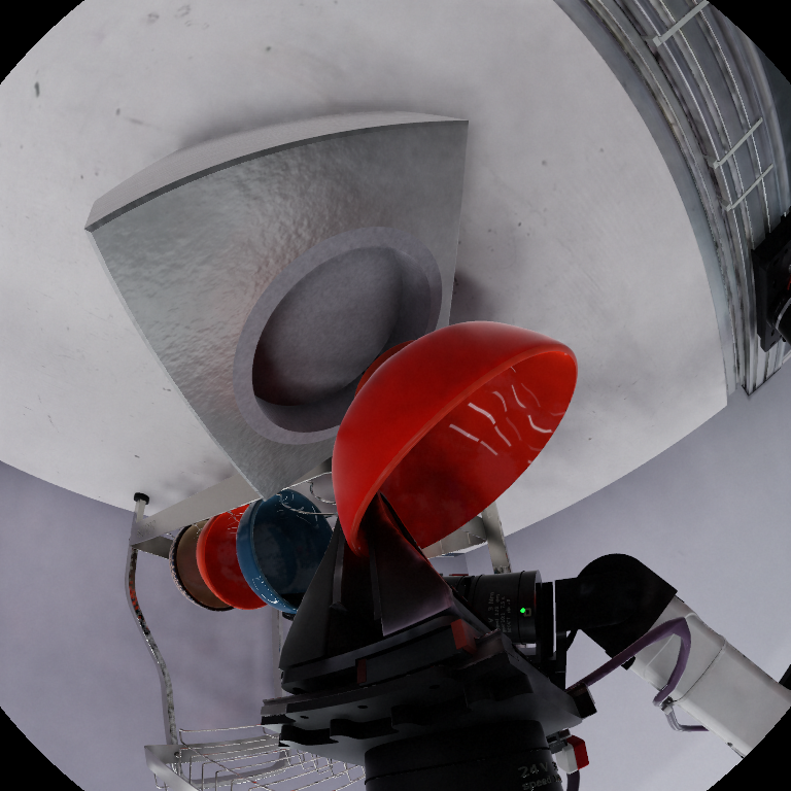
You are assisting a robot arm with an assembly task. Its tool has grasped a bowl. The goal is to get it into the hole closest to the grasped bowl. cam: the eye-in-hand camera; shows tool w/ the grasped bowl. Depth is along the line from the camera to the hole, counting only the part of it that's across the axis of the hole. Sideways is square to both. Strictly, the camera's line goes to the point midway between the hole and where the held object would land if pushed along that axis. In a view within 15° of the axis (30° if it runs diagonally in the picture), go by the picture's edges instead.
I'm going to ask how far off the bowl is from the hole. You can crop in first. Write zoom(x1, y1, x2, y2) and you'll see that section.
zoom(100, 130, 550, 580)
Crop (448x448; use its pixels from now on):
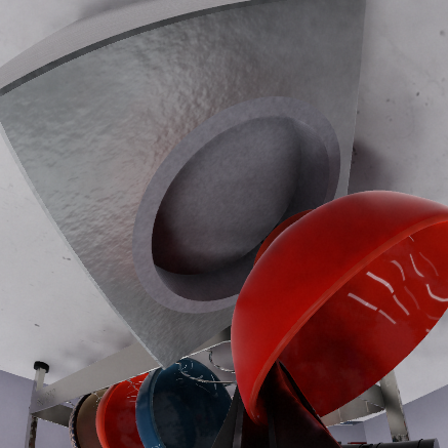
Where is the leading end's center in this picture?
(298, 253)
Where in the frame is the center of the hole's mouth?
(252, 218)
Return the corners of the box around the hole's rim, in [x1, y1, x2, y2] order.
[151, 115, 329, 301]
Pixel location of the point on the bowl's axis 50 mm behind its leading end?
(367, 326)
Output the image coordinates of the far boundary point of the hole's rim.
(292, 254)
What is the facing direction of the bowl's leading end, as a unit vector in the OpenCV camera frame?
[-0.54, -0.60, 0.59]
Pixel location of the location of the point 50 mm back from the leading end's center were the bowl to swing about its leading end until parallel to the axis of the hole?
(377, 323)
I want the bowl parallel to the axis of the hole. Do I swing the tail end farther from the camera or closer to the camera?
farther
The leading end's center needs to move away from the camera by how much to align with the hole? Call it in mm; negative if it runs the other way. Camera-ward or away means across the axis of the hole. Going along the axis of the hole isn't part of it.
-33.7
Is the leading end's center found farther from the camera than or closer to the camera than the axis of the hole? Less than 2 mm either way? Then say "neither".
farther
